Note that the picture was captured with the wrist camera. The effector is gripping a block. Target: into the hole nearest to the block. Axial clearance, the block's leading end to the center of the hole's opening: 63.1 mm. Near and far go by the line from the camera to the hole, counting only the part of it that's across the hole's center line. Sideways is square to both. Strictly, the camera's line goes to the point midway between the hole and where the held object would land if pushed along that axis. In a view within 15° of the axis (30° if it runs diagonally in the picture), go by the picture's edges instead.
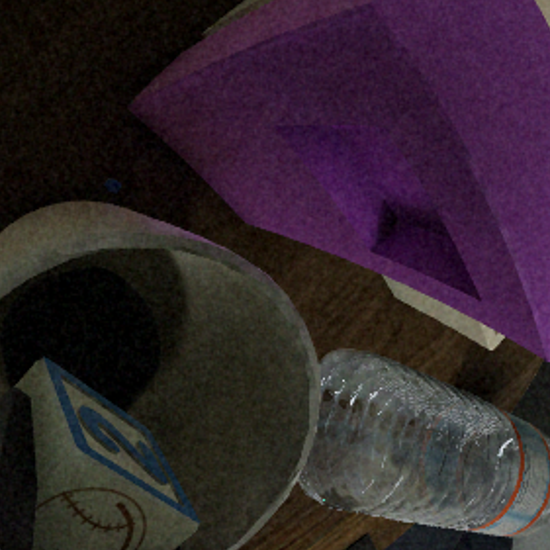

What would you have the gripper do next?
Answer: Roll the block 8° counterclockwise, as seen from its rear end. Move the block 0.003 m right and 0.007 m away from the camera. Then guide it straight in.
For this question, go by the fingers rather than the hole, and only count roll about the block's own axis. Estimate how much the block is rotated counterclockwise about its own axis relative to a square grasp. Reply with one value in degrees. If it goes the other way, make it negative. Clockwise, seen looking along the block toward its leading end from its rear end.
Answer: -8
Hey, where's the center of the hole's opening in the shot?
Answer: (376, 202)
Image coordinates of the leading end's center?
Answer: (120, 436)
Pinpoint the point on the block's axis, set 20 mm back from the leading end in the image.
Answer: (47, 510)
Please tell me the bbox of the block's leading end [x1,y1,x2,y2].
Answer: [42, 353, 202, 526]
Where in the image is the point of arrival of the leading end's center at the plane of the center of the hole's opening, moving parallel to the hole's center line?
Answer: (374, 179)
